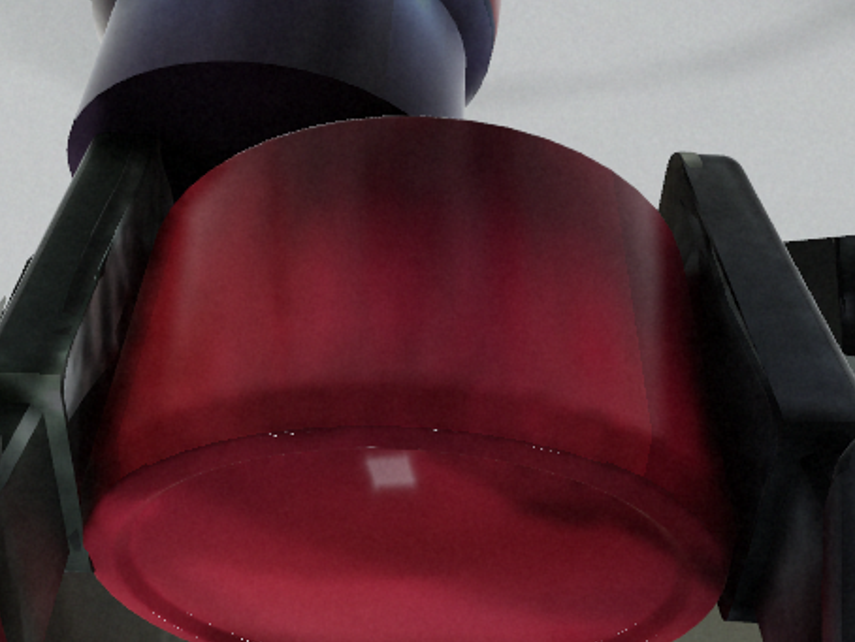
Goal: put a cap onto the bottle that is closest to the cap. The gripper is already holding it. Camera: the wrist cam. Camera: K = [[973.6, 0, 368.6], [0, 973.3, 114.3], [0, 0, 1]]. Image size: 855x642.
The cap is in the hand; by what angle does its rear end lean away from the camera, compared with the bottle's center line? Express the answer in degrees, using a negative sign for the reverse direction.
-8
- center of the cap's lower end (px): (410, 300)
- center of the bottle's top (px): (263, 190)
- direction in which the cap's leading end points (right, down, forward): [0.08, -0.69, 0.72]
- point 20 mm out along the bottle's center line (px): (231, 368)
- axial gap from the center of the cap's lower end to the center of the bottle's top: 11.3 mm
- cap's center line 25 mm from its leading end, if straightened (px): (392, 572)
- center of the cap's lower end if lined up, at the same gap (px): (246, 285)
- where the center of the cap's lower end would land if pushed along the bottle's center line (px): (417, 204)
